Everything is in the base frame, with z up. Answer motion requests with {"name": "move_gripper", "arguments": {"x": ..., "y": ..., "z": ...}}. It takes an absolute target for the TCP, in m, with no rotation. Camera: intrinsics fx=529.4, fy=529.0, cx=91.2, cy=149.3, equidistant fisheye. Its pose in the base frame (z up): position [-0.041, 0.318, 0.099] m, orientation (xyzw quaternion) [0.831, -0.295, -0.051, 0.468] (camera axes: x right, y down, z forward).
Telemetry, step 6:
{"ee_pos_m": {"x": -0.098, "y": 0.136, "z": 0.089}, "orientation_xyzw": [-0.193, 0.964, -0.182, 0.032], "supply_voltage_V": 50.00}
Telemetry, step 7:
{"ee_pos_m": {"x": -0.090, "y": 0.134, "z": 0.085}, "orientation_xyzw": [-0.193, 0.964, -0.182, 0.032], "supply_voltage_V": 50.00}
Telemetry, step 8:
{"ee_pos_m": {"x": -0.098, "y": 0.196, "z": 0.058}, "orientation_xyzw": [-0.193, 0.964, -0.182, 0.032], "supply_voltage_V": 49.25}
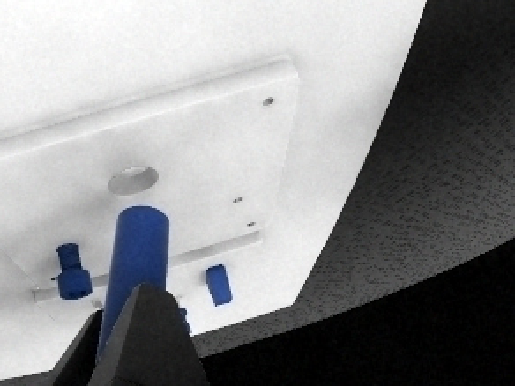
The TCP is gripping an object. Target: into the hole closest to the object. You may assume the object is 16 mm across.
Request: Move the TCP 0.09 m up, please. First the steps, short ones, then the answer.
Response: Now at {"x": -0.098, "y": 0.196, "z": 0.058}
Move by {"x": 0.000, "y": 0.000, "z": 0.090}
x: -0.098 + 0.000 = -0.098
y: 0.196 + 0.000 = 0.196
z: 0.058 + 0.090 = 0.148
So: {"name": "move_gripper", "arguments": {"x": -0.098, "y": 0.196, "z": 0.148}}

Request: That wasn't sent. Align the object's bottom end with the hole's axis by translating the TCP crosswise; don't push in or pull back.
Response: {"name": "move_gripper", "arguments": {"x": -0.100, "y": 0.190, "z": 0.058}}
